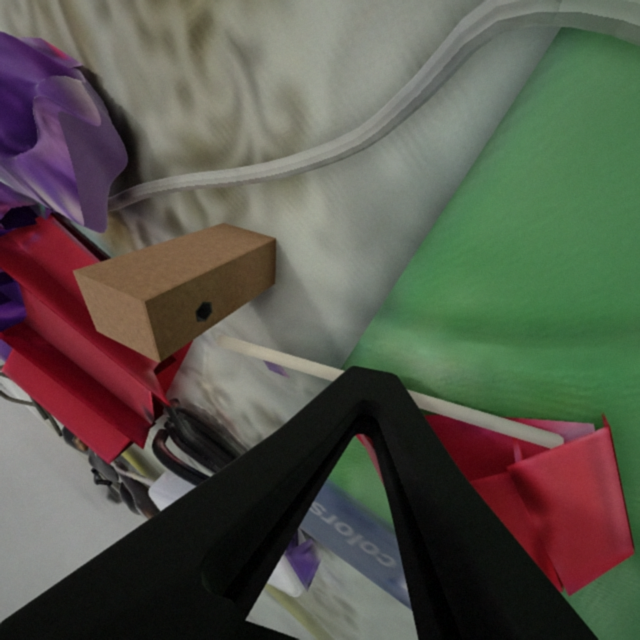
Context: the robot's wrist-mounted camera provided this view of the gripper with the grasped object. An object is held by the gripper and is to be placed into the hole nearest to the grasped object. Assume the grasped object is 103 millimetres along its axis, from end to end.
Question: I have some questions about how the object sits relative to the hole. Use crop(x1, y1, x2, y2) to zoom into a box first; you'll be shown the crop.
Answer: crop(170, 280, 300, 410)
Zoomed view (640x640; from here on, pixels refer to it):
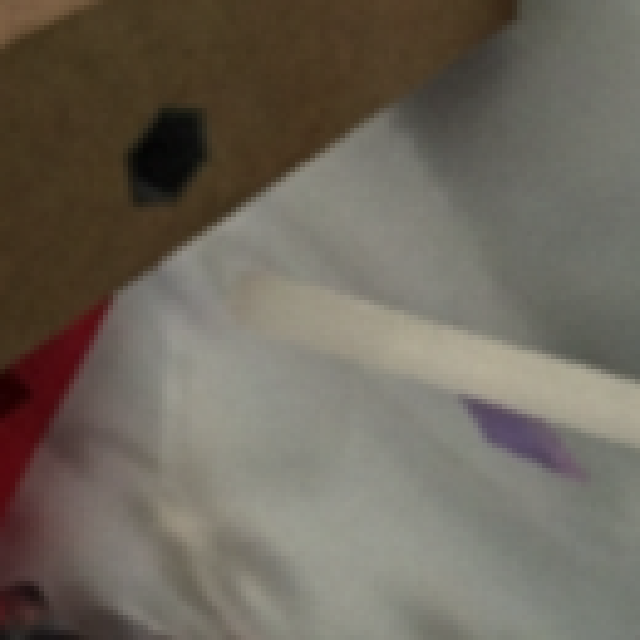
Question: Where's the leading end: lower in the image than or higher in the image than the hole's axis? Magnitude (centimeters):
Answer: Lower, 0.6 cm
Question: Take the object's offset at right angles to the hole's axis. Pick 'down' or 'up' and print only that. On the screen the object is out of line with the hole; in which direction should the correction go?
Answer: up
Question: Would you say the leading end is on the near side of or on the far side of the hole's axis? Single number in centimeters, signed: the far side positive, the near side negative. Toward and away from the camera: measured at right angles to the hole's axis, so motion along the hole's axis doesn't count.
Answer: 1.3
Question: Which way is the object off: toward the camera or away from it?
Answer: Away from the camera, 13 mm.
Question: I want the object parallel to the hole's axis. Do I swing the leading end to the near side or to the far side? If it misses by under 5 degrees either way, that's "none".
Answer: none
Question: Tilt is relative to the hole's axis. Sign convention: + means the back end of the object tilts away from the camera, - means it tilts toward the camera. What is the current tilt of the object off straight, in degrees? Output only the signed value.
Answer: +2
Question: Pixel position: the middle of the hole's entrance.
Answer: (168, 156)
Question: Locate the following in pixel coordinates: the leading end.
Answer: (241, 295)
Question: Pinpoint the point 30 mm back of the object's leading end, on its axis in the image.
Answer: (634, 414)
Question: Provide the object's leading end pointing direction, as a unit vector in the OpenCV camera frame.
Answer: [-0.94, -0.24, 0.25]
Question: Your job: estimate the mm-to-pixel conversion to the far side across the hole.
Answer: 10.5
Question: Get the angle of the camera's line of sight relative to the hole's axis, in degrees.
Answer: 52 degrees
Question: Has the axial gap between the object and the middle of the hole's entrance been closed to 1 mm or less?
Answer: Yes
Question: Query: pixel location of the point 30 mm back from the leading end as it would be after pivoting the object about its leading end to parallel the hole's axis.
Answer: (611, 458)
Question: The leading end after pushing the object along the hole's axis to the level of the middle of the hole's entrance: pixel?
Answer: (234, 292)
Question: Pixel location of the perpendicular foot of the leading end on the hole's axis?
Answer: (176, 159)
